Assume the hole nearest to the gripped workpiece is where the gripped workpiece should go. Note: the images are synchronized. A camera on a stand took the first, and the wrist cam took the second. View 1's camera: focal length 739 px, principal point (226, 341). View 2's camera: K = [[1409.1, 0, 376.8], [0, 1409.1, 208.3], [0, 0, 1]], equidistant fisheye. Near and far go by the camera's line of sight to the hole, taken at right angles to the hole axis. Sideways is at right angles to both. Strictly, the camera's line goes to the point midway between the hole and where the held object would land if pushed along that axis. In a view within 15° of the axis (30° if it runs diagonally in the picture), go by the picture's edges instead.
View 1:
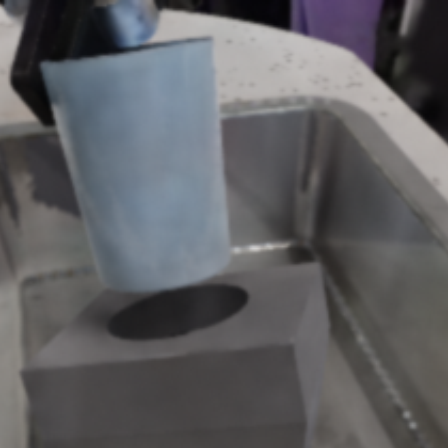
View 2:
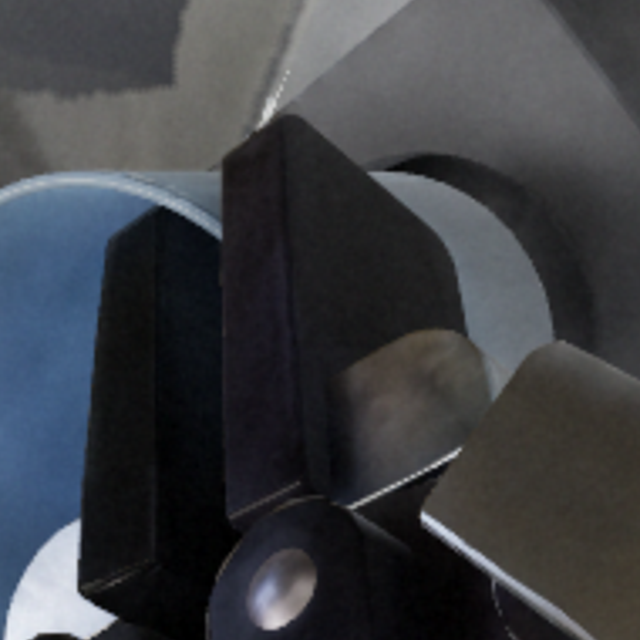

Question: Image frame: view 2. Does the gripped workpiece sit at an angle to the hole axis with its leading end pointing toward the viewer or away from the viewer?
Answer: Toward
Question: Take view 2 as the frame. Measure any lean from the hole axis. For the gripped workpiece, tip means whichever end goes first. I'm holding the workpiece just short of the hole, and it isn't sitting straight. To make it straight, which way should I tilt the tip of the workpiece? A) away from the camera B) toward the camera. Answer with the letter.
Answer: A
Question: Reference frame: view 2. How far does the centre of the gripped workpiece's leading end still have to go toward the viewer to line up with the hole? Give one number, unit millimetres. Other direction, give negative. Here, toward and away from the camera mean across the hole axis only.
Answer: -0.8
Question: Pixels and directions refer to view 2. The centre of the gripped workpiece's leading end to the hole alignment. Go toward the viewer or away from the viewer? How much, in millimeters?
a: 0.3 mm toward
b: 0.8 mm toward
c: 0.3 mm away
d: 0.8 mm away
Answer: d
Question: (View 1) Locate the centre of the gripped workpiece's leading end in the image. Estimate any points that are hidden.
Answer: (165, 269)
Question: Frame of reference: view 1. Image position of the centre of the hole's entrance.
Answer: (177, 310)
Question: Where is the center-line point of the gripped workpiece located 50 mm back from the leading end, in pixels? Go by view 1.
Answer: (136, 105)
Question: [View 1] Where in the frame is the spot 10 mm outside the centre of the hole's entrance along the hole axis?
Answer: (170, 280)
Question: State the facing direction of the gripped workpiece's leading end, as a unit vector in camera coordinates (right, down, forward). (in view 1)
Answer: [0.13, 0.90, 0.41]
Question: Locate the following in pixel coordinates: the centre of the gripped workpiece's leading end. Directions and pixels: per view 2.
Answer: (393, 340)
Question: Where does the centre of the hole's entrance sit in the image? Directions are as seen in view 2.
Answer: (422, 328)
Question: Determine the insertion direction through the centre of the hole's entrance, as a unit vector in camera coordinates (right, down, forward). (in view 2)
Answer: [0.33, -0.05, 0.94]
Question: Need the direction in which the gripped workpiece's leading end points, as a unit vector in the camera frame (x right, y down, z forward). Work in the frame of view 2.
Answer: [0.40, -0.08, 0.92]
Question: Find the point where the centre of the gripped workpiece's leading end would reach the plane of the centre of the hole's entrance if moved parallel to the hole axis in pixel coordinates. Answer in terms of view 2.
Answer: (427, 326)
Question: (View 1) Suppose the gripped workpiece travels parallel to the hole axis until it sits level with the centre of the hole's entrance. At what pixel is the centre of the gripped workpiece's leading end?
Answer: (175, 310)
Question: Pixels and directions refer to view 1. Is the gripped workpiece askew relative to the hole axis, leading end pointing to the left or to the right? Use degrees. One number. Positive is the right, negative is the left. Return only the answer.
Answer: -4
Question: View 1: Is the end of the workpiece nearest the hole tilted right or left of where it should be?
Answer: left
